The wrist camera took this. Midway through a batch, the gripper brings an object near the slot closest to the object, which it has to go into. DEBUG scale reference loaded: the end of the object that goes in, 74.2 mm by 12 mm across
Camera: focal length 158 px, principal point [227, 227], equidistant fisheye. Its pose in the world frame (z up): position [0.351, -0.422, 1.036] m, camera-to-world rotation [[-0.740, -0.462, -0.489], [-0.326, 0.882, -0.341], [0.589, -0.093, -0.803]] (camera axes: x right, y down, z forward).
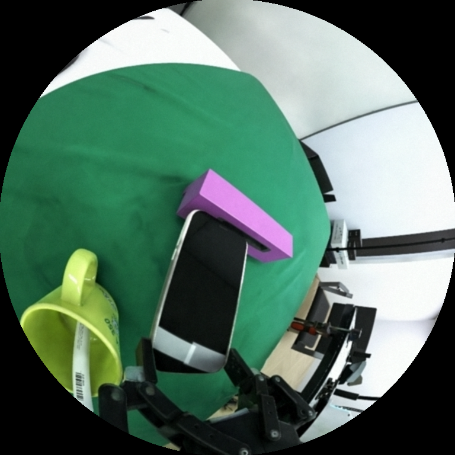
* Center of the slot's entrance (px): [244, 237]
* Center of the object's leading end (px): [221, 224]
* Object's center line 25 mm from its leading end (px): [216, 245]
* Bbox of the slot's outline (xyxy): [218, 221, 266, 250]
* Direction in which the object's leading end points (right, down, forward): [0.19, -0.84, 0.52]
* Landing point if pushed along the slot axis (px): [222, 222]
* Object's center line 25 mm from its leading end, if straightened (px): [216, 245]
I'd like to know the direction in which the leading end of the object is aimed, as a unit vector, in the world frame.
[-0.01, -0.97, -0.22]
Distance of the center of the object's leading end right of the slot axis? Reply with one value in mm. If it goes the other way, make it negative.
-28
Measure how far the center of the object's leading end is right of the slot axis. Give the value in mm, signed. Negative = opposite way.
-28
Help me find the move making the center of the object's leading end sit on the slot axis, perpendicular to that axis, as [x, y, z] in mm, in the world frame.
[-37.5, 0.4, -2.0]
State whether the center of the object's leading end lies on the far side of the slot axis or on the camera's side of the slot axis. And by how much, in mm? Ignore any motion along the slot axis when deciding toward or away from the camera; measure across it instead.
Unclear from this view: probably between 28 mm to the camera's side and 17 mm to the camera's side. I'd look again from closer, or from another side.
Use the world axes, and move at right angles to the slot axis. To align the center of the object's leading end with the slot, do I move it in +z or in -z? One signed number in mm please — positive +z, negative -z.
-2
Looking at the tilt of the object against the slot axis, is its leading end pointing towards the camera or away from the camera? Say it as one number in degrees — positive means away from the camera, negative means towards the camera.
0
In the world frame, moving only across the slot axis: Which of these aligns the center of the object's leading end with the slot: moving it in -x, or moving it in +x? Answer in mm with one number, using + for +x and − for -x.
-37
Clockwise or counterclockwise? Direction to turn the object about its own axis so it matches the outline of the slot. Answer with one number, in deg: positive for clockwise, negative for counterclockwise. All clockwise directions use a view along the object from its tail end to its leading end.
1
